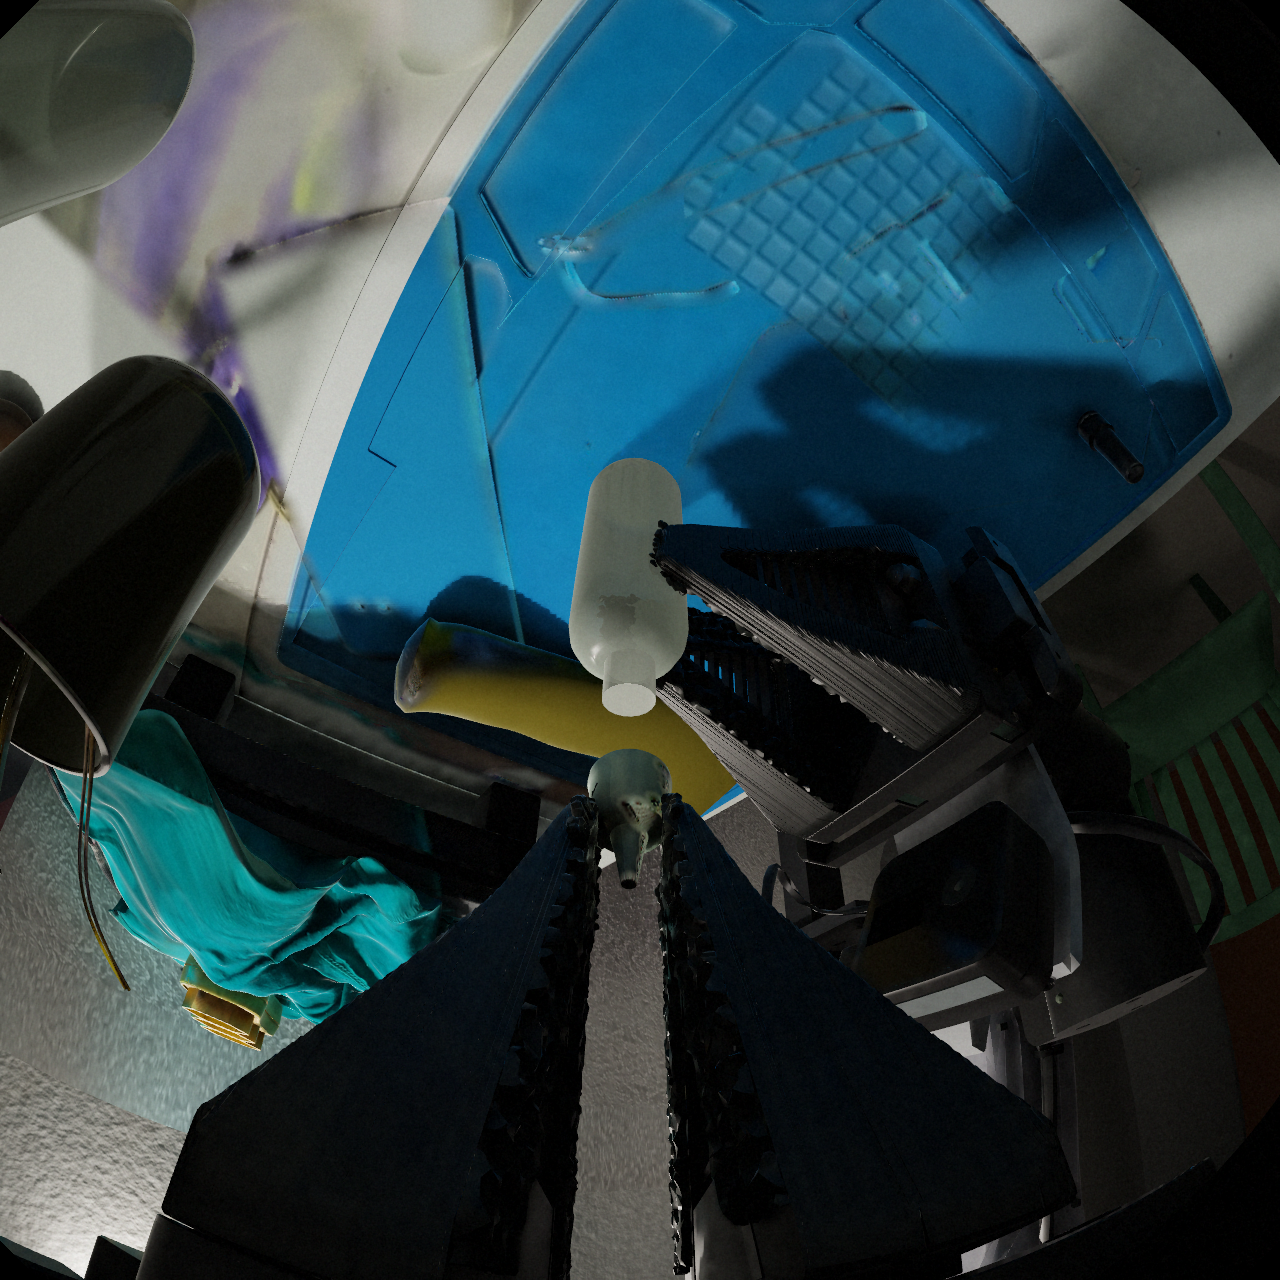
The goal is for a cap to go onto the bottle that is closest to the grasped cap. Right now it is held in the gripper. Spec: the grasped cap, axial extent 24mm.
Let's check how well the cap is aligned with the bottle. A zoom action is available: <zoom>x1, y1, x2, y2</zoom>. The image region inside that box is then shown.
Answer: <zoom>430, 660, 800, 1030</zoom>
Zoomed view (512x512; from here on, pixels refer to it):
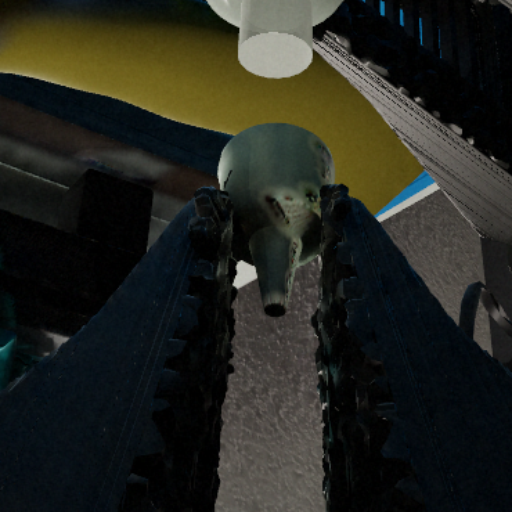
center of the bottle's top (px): (275,56)
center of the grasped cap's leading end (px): (276,168)
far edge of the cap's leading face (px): (275,210)
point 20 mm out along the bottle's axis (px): (271,176)
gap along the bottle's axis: 20.1 mm
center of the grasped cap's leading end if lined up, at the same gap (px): (271,177)
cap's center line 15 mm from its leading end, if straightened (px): (273,276)
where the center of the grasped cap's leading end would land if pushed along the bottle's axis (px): (280,45)
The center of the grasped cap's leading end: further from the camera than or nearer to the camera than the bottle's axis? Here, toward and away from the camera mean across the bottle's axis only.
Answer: nearer
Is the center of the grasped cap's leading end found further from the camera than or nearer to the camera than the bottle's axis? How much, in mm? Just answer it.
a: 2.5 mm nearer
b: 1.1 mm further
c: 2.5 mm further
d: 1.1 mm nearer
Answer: a
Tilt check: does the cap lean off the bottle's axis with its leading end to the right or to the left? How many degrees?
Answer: 0°
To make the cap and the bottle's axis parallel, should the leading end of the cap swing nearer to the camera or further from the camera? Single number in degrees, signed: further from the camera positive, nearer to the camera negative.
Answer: -20
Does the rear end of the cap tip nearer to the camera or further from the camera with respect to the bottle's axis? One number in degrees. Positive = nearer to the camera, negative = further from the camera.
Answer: 20
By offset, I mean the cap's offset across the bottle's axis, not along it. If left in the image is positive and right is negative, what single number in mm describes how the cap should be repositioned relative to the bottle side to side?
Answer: +0.7 mm
